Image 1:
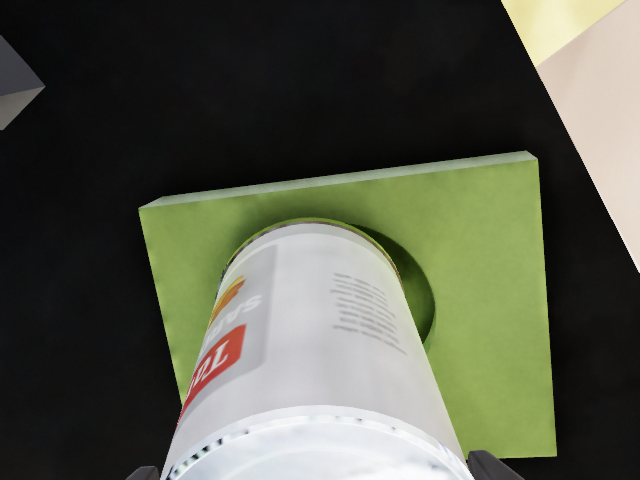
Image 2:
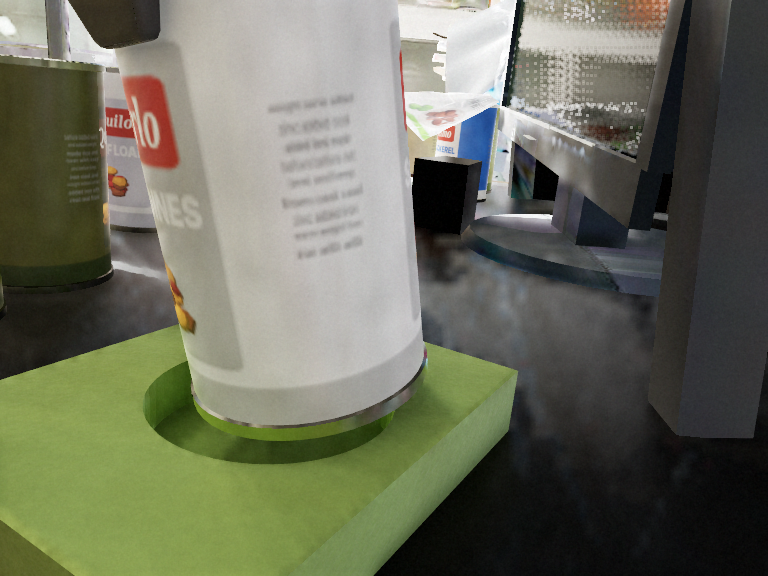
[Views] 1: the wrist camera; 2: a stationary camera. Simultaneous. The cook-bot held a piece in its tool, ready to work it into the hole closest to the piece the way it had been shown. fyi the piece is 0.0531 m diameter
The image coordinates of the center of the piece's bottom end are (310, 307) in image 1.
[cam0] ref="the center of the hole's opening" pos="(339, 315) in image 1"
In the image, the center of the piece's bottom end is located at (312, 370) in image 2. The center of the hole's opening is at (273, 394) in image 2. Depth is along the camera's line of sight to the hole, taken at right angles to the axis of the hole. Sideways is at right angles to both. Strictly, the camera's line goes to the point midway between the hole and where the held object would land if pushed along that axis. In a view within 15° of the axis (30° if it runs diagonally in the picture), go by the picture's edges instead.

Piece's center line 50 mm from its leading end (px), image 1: (313, 413)
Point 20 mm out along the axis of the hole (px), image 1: (329, 344)
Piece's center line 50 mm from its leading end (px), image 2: (278, 152)
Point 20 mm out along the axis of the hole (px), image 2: (276, 312)
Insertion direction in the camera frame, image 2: [-0.09, 0.95, 0.29]
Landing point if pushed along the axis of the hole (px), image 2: (310, 391)
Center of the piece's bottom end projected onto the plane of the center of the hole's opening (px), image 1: (313, 300)
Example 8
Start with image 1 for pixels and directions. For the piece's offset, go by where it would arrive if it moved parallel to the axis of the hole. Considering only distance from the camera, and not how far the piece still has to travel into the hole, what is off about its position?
It is too close to the camera
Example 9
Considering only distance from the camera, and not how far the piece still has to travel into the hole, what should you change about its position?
Move it farther from the camera
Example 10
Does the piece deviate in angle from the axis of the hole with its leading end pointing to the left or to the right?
Left
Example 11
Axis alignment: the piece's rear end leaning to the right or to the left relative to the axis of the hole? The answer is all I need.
Right
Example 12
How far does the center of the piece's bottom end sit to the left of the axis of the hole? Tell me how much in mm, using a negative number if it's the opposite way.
8.5
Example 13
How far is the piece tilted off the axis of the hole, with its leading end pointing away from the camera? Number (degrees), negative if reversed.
-1
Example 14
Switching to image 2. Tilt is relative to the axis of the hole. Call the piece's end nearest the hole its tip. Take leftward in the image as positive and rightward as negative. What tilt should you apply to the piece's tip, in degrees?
11°
